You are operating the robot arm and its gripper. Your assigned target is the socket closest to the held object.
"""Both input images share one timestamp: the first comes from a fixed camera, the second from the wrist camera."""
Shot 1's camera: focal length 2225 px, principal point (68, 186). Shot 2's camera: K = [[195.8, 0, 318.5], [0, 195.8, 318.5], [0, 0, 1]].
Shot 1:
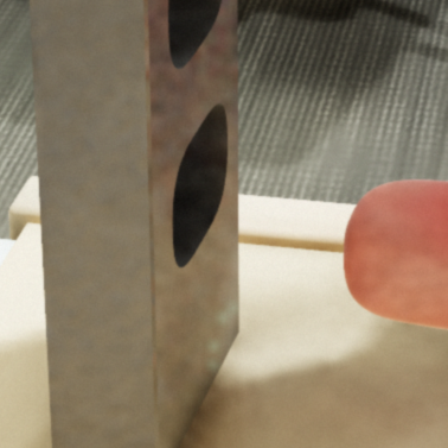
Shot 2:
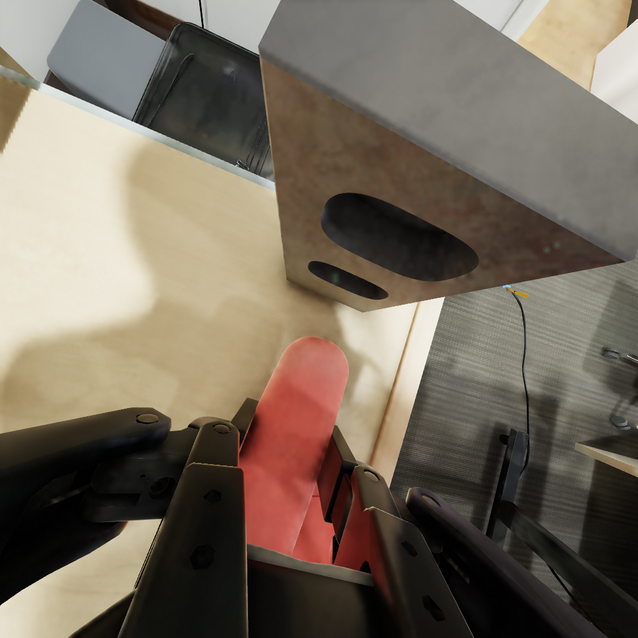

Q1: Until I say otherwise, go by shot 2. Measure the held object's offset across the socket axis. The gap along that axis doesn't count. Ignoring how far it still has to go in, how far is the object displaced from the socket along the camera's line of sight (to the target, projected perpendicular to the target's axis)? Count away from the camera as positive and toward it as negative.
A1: +10.3 mm
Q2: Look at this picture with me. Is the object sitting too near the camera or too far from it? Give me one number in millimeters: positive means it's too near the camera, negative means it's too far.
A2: -10.3 mm
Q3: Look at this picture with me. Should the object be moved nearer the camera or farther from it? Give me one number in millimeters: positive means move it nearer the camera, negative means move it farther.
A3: +10.3 mm
